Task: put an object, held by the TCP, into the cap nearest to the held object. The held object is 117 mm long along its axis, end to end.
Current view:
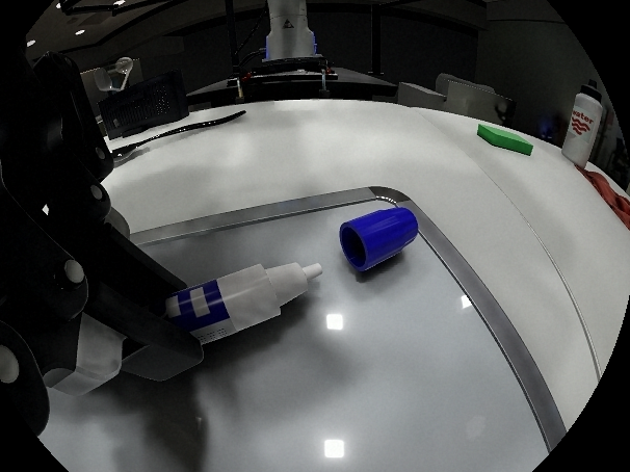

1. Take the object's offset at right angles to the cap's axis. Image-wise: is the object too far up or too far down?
Too far down

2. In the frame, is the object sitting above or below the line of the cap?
Below

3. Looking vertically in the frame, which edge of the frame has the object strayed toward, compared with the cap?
The bottom edge

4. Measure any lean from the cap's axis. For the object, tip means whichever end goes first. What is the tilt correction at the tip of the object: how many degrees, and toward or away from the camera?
4° toward the camera

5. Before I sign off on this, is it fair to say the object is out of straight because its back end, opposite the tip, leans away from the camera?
No

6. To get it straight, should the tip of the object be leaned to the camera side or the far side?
Lean it 4° to the camera side.

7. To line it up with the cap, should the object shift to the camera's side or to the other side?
the camera's side
